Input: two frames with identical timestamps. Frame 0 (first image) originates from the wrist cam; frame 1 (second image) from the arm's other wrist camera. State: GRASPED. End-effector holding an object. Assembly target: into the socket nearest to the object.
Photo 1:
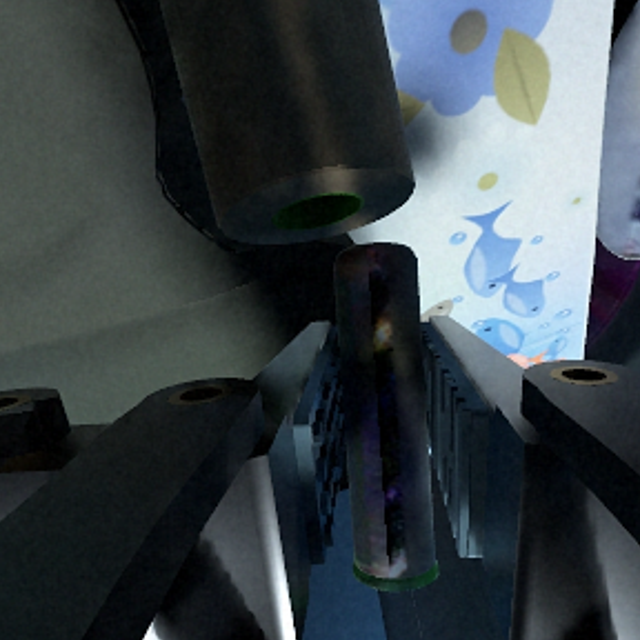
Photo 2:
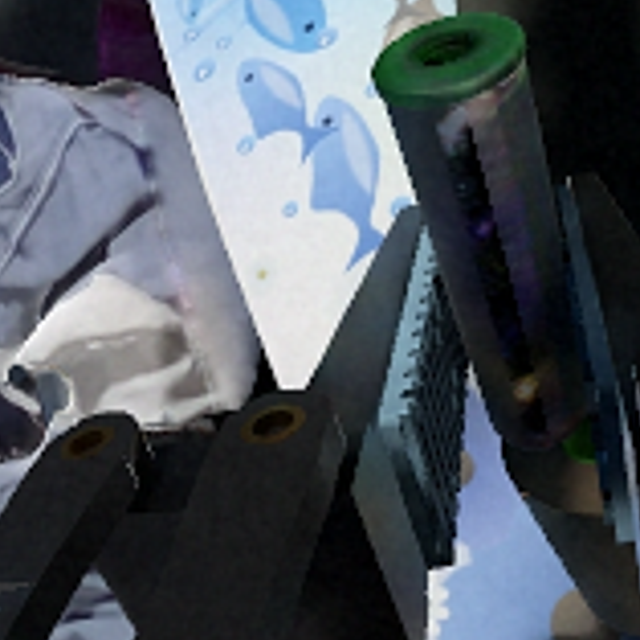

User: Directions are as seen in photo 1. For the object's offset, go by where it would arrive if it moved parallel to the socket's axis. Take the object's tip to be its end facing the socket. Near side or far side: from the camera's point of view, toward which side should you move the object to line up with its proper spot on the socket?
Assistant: Far side

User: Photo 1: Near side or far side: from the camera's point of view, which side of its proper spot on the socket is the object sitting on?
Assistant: Near side

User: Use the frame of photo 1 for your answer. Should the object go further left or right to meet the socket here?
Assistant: left

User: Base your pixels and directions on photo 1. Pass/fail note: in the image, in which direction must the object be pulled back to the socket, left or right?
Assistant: Left

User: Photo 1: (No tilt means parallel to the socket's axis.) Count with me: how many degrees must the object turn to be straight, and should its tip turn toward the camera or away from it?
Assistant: 3.7 degrees, toward the camera.

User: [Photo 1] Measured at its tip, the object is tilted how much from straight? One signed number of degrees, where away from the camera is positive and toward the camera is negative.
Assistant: +3.7°

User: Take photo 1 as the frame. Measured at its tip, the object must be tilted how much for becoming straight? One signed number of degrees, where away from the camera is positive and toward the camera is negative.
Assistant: -3.7°

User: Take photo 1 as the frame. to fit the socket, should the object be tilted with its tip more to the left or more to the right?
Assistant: left
